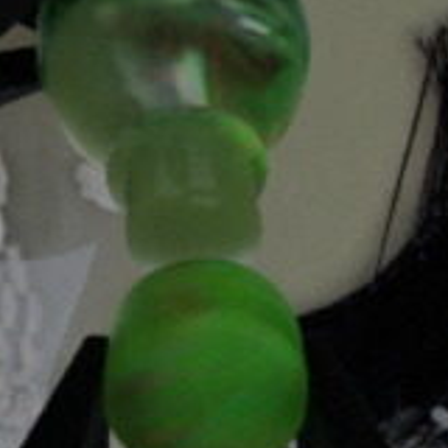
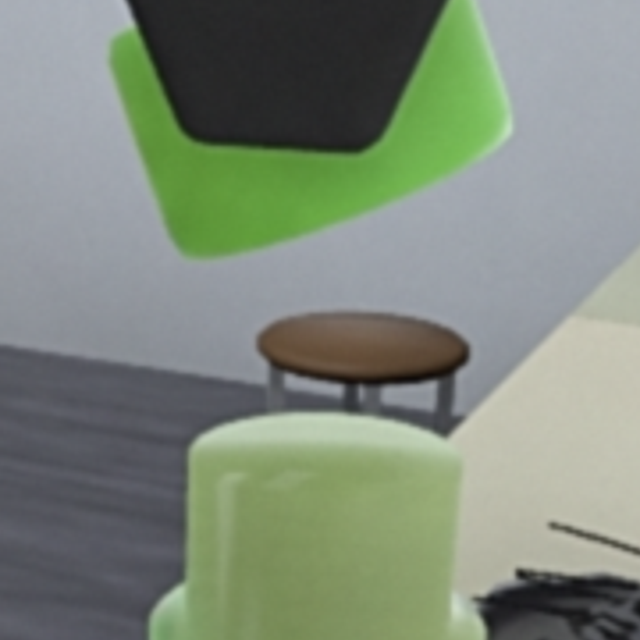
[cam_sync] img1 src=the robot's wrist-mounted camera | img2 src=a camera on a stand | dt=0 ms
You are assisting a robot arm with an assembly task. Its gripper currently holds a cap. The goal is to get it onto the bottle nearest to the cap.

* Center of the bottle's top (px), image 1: (194, 237)
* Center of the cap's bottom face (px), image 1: (204, 341)
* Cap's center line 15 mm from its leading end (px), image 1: (205, 388)
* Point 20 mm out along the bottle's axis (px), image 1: (203, 322)
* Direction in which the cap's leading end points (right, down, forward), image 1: [-0.03, -0.10, 0.99]
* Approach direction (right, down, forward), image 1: [-0.09, -0.49, 0.87]
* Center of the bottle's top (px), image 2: (326, 453)
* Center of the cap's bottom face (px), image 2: (345, 186)
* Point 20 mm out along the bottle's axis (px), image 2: (337, 228)
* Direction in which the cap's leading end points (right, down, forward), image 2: [0.32, 0.88, 0.36]
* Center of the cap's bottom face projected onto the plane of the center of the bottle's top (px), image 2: (331, 454)
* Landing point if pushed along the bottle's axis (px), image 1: (193, 239)
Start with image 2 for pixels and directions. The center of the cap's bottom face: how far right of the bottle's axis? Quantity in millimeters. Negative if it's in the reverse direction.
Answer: 0.4
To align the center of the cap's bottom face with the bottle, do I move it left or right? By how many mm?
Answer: Left, 0.4 mm
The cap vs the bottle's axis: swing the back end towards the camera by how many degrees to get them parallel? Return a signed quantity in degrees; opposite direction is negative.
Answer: -1
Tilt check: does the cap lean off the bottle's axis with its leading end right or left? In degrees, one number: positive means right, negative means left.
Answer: 24
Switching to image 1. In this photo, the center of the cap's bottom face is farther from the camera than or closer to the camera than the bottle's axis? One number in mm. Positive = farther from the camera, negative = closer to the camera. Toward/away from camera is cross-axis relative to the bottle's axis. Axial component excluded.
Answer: 0.5
